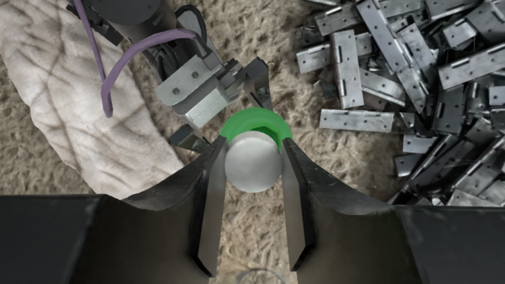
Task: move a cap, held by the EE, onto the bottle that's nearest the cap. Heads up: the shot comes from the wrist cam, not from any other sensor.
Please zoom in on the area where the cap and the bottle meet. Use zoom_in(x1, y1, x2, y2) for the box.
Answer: zoom_in(180, 100, 310, 230)
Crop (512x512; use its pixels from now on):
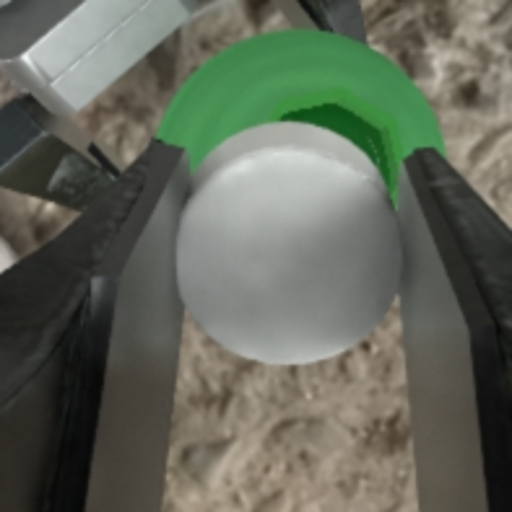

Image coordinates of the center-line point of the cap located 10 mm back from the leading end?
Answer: (287, 247)

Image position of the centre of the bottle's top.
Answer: (327, 168)

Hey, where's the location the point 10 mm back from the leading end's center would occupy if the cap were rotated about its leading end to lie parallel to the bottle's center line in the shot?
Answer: (288, 225)

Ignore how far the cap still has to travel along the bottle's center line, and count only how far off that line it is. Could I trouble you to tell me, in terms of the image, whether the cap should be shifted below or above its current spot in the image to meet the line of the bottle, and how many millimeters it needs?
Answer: Above, 8.0 mm

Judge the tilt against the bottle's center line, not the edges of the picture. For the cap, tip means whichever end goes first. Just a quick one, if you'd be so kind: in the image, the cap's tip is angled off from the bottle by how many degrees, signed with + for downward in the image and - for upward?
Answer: -17°

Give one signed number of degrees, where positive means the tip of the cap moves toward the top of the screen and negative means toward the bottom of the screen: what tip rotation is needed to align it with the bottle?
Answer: -17

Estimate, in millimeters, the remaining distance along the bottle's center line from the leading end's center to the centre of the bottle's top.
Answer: Can't tell exactly from nearly end-on: probably 0 to 11 mm. A side view would settle it.

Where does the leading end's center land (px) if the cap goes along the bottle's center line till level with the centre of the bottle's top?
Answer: (285, 221)

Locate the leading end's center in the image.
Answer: (286, 223)
